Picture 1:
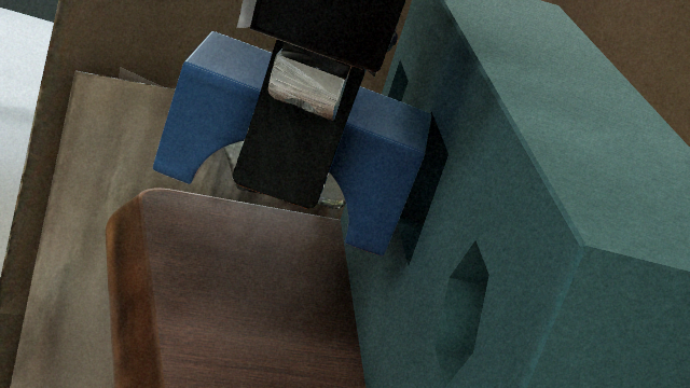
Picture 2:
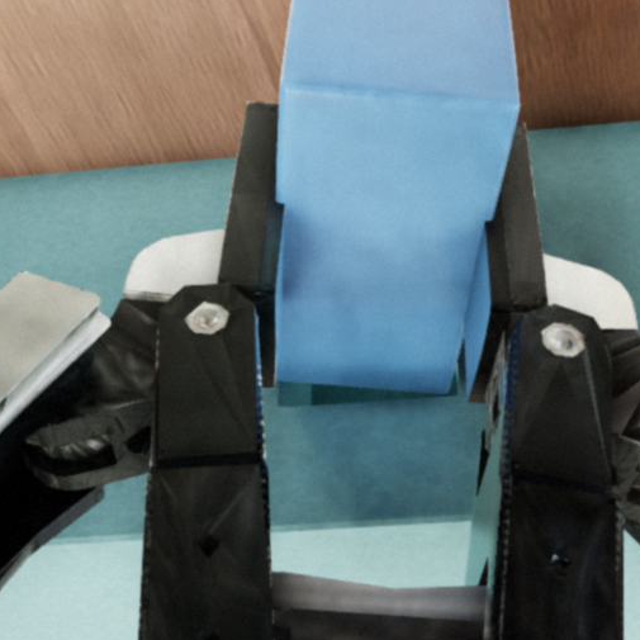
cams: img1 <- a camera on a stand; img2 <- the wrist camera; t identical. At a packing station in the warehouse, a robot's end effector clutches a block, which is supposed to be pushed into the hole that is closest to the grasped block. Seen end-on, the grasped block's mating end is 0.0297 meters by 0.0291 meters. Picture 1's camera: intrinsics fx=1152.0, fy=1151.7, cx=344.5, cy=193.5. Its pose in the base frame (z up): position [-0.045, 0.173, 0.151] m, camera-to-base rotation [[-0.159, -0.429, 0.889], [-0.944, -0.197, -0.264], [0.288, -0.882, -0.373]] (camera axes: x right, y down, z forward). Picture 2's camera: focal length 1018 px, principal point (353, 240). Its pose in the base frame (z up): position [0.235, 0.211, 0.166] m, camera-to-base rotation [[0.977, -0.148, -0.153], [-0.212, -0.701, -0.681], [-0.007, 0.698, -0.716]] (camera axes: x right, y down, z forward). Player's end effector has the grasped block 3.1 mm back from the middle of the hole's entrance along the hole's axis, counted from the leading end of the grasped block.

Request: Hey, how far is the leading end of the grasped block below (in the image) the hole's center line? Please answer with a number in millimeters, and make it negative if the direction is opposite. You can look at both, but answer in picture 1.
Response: 0.1
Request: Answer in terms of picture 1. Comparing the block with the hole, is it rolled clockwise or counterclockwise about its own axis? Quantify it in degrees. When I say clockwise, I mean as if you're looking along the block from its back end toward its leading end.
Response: Clockwise, 3°
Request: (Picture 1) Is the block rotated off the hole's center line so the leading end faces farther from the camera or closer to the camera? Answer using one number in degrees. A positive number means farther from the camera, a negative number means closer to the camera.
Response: -9
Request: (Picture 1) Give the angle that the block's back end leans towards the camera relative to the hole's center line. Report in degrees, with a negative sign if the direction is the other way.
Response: -9
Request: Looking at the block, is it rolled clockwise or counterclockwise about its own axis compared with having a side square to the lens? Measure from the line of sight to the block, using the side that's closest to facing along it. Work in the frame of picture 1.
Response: Clockwise
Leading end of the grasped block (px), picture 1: (408, 184)
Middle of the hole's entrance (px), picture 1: (420, 186)
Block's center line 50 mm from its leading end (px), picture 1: (220, 114)
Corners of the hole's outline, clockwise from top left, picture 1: (431, 110), (448, 154), (408, 267), (395, 215)
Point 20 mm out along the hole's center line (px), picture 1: (343, 167)
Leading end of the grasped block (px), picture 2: (363, 318)
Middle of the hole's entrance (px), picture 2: (367, 330)
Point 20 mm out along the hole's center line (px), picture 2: (353, 248)
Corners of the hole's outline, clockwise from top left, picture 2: (286, 273), (448, 260), (460, 395), (276, 408)
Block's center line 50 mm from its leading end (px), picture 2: (392, 85)
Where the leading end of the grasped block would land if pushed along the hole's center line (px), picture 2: (365, 330)
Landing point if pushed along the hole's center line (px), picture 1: (420, 187)
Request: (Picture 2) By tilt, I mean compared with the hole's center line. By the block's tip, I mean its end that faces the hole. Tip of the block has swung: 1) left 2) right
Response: 1
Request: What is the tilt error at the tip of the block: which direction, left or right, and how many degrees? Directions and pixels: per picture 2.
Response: Left, 11°
